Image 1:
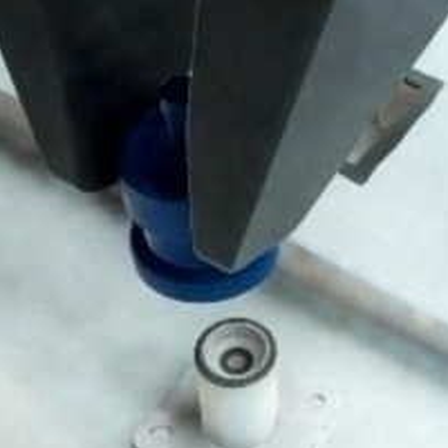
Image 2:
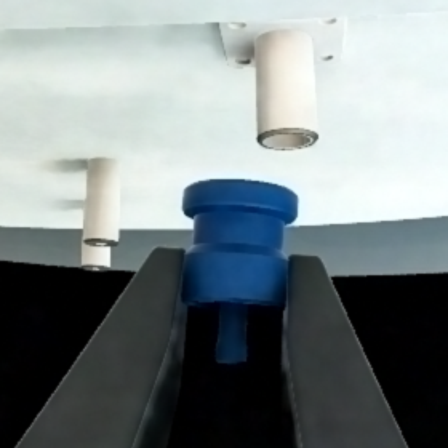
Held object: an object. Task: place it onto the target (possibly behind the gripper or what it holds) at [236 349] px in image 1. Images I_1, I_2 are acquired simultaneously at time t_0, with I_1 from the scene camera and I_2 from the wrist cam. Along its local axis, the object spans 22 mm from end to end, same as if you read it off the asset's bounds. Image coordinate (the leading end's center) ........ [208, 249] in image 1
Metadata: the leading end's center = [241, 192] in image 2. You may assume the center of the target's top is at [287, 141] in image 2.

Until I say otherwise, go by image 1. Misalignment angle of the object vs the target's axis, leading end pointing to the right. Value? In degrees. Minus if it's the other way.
3

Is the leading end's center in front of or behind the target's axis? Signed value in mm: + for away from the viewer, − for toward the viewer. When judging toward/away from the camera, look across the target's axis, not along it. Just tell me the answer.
7.3

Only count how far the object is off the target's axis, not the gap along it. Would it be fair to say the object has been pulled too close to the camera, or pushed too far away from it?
pushed

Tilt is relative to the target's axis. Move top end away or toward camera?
toward

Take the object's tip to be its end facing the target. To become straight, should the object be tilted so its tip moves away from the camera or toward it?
It should be tilted so its tip moves away from the camera.
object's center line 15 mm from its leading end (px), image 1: [190, 144]
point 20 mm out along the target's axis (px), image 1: [230, 231]
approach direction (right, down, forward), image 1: [-0.17, 0.63, 0.76]
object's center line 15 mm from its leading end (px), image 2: [233, 308]
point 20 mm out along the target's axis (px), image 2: [293, 287]
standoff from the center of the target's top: 8.0 mm
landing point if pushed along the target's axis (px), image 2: [239, 133]
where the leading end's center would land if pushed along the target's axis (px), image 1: [211, 294]
